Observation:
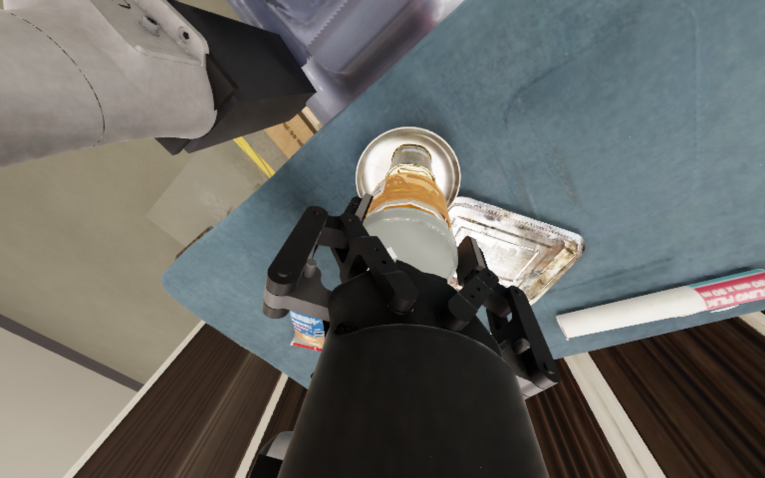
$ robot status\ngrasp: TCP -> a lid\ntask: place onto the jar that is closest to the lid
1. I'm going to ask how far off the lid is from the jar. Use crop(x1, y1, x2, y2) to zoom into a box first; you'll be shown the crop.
crop(300, 150, 460, 310)
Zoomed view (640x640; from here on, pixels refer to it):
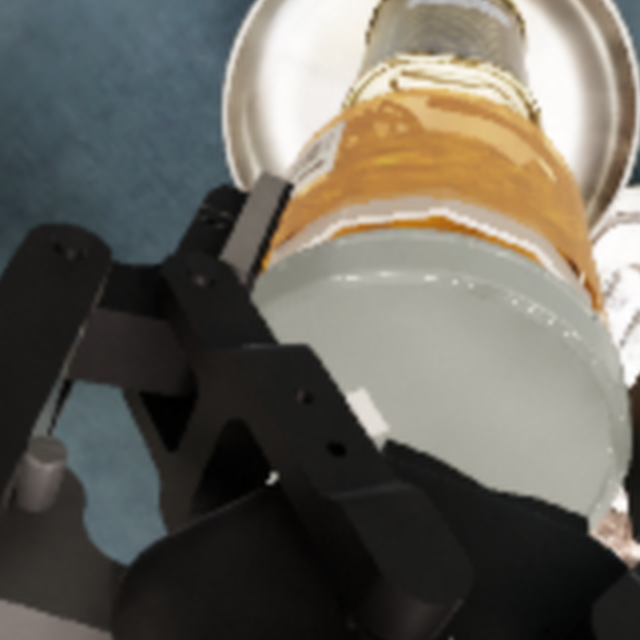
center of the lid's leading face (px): (411, 408)
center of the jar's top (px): (415, 375)
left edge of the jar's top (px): (238, 361)
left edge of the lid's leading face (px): (208, 389)
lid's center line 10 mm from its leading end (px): (407, 442)
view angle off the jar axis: 34°
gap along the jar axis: 11.8 mm
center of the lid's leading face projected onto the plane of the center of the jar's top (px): (413, 375)

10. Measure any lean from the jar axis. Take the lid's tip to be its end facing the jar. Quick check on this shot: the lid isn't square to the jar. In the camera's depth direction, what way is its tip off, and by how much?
Toward the camera, 5°
